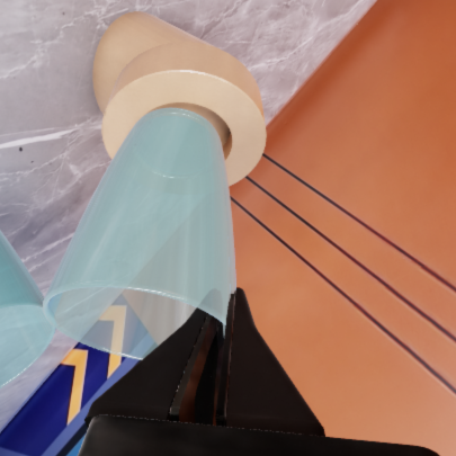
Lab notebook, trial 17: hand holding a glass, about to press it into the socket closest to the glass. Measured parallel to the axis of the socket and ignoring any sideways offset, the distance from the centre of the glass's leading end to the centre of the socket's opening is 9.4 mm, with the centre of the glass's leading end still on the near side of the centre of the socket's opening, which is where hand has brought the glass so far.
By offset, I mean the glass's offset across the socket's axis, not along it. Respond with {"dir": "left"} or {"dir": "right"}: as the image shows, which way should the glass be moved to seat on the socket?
{"dir": "right"}

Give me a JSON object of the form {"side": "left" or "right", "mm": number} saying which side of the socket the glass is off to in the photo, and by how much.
{"side": "left", "mm": 4.2}

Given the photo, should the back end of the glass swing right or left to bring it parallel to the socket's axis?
right

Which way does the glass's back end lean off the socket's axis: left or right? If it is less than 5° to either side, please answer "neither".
neither

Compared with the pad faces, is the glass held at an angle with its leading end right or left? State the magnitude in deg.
1° right

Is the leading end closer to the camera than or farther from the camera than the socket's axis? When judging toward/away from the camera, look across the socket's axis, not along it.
closer

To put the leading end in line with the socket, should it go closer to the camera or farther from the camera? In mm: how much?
7.6 mm farther
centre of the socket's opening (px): x=182, y=143
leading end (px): x=175, y=143
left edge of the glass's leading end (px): x=131, y=137
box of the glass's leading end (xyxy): [131, 106, 221, 174]
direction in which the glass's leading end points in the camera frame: [0.14, -0.72, 0.68]
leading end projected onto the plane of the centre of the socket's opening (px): x=177, y=133
